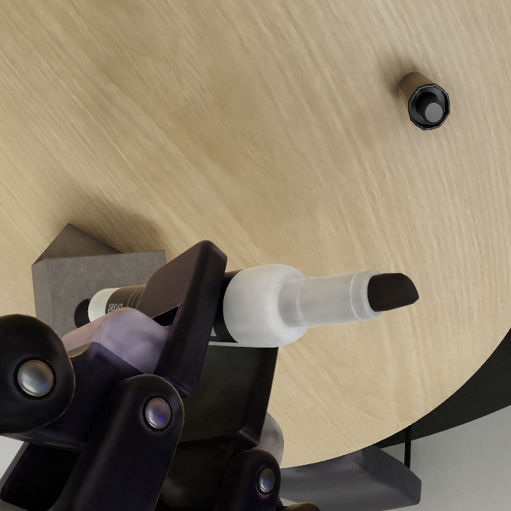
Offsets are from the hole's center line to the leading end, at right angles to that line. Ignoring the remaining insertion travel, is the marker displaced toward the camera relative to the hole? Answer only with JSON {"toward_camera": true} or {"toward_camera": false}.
{"toward_camera": true}
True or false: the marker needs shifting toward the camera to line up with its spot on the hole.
False
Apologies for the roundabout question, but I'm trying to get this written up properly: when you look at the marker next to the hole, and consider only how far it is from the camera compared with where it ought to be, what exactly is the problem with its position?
It's too close to the camera
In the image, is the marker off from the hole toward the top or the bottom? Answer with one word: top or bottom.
top
